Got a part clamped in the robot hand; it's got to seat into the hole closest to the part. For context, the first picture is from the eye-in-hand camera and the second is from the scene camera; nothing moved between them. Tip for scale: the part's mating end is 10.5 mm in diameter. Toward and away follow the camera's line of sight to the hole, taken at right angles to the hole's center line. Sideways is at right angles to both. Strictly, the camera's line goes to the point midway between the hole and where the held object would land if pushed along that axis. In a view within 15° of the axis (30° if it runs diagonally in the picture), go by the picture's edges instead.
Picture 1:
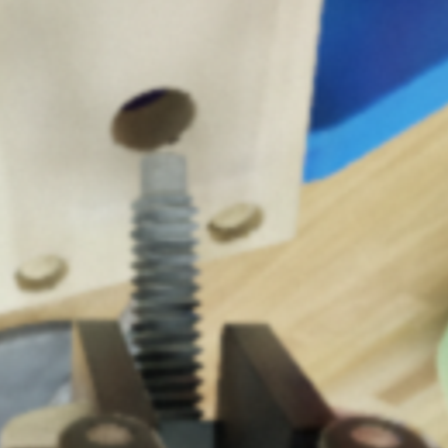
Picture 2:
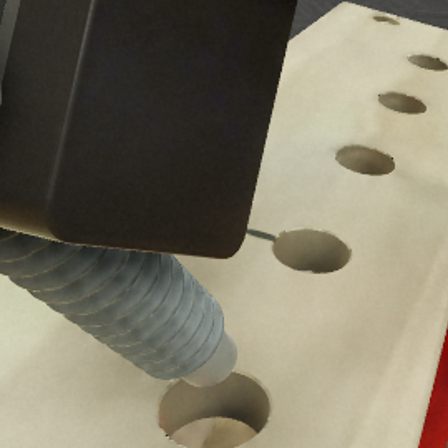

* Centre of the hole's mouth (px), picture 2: [215, 406]

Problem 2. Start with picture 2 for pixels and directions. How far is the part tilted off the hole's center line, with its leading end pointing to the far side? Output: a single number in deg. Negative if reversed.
21
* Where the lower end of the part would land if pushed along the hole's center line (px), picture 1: [148, 122]
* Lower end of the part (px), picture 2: [211, 360]
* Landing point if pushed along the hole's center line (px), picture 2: [209, 404]
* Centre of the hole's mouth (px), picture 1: [153, 121]

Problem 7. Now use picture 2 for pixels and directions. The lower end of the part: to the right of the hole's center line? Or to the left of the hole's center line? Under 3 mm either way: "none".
none

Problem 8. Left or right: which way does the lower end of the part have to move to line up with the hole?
Right
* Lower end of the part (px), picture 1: [163, 157]

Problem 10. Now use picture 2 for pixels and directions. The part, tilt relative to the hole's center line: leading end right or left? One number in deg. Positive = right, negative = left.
25

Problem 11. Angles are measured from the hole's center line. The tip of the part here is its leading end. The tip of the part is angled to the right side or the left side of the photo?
It is angled to the right side.
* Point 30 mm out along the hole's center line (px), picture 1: [213, 261]
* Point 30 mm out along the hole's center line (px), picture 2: [223, 218]

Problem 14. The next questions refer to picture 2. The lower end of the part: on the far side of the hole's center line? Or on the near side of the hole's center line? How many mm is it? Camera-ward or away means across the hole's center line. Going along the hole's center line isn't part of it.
0 mm

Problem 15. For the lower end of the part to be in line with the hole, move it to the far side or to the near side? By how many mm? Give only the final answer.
0 mm
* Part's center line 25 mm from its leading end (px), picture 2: [96, 263]
